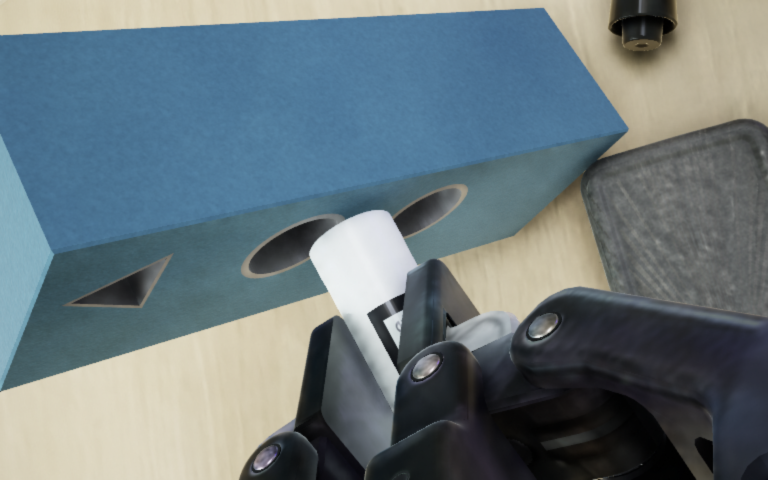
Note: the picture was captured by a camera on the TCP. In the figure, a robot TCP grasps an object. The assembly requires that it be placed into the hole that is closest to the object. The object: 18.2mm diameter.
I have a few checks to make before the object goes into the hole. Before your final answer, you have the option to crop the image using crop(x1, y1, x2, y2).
crop(160, 70, 490, 400)
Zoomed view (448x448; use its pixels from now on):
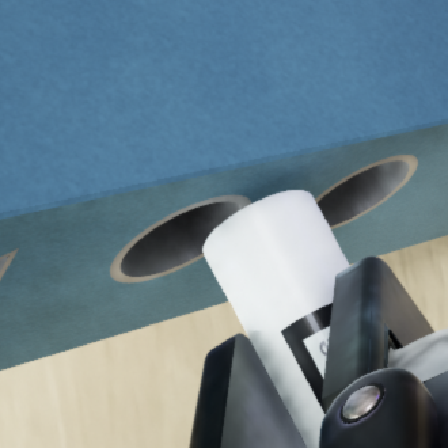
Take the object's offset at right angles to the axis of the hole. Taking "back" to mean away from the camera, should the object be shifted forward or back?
forward
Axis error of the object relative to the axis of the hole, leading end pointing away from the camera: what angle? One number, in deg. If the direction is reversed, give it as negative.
0
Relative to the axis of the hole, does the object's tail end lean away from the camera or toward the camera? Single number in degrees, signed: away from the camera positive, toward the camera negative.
0
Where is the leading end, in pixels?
[256, 222]
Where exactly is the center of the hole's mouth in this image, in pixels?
[182, 240]
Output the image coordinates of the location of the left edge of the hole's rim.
[122, 272]
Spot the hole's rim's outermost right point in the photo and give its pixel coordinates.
[241, 207]
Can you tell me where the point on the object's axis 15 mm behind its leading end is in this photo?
[303, 309]
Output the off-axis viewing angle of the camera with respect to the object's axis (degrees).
71°
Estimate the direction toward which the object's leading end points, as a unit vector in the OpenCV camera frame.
[-0.46, -0.84, 0.30]
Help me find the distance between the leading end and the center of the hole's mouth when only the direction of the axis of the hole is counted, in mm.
2 mm
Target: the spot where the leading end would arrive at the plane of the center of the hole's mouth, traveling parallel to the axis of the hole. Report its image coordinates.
[249, 210]
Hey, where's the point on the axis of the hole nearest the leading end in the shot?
[189, 253]
